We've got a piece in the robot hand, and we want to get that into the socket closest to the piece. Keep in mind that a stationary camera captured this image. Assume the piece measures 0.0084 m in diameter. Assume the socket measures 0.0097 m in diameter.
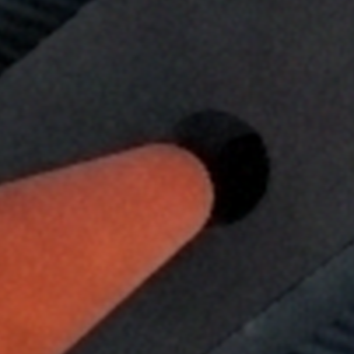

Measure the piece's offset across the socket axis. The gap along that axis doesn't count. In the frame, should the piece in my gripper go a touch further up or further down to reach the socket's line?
up
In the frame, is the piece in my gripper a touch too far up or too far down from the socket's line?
down
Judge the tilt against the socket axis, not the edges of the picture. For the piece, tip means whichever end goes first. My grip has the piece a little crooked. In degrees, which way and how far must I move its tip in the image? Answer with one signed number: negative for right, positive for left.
-5°
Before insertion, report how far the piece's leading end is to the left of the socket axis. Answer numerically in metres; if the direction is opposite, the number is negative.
0.0034
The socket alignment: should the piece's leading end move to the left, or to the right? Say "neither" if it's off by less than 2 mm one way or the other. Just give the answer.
right
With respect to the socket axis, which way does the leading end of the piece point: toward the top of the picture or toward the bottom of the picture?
up
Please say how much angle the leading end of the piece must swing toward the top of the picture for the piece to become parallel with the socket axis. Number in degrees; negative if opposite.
-6
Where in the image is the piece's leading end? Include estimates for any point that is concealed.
(162, 194)
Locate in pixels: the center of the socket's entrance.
(210, 168)
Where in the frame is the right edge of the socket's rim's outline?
(269, 167)
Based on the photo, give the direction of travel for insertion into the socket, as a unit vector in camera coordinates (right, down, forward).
[0.26, 0.09, 0.96]
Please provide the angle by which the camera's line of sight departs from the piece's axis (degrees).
8
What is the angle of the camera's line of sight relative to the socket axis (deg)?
11
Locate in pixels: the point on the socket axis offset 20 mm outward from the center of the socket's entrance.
(159, 152)
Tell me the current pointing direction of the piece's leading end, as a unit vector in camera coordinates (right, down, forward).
[0.17, -0.02, 0.99]
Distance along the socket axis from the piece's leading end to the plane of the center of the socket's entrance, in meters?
Unclear from nearly end-on: probably 0.0000 to 0.0140 m. A side view would help.
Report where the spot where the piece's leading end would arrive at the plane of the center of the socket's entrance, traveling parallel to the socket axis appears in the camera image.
(170, 195)
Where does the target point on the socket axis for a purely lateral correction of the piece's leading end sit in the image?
(204, 166)
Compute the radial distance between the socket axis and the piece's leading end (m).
0.0041
